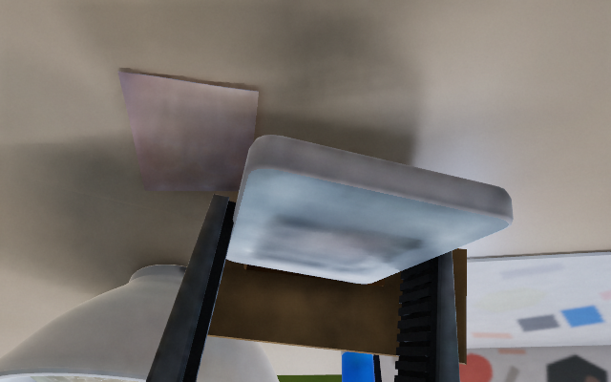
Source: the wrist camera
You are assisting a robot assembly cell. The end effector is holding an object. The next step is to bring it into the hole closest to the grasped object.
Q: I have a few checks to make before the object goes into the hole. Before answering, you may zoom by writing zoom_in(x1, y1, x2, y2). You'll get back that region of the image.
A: zoom_in(160, 42, 500, 382)
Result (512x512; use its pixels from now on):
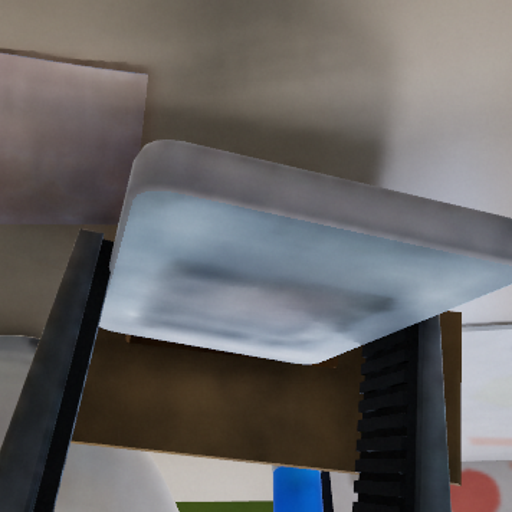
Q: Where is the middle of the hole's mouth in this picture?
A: [234, 339]
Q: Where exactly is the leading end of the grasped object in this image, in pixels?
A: [208, 334]
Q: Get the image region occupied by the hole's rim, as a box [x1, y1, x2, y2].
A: [124, 310, 339, 368]
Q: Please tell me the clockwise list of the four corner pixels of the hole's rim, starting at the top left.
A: [129, 310], [339, 336], [337, 368], [124, 342]
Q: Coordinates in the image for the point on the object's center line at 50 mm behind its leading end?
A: [262, 285]
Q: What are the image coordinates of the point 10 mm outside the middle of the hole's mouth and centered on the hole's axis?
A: [239, 336]
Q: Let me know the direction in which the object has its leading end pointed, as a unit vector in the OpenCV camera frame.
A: [-0.24, 0.36, 0.90]
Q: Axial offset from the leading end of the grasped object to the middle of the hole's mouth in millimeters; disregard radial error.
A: Unclear from nearly end-on: probably 0 to 14 mm. A side view would settle it.
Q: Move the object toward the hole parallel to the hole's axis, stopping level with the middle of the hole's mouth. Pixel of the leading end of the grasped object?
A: [205, 336]
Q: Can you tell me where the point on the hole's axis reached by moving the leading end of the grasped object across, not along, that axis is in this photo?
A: [238, 337]
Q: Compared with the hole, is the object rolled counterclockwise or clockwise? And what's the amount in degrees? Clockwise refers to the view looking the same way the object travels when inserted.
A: Clockwise, 2°
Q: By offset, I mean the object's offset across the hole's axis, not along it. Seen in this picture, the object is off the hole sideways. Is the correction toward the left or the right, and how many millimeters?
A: Toward the right, 8.6 mm
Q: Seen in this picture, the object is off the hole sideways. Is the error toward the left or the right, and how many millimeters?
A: Toward the left, 8.6 mm
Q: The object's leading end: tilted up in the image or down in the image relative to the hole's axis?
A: Down
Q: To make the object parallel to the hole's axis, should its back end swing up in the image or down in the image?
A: Down
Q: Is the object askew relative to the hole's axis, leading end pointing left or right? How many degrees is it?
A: Left, 7°
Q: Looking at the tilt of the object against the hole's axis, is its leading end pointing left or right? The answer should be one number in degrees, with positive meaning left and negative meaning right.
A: 7
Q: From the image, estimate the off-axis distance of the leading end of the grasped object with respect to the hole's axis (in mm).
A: 8.6 mm
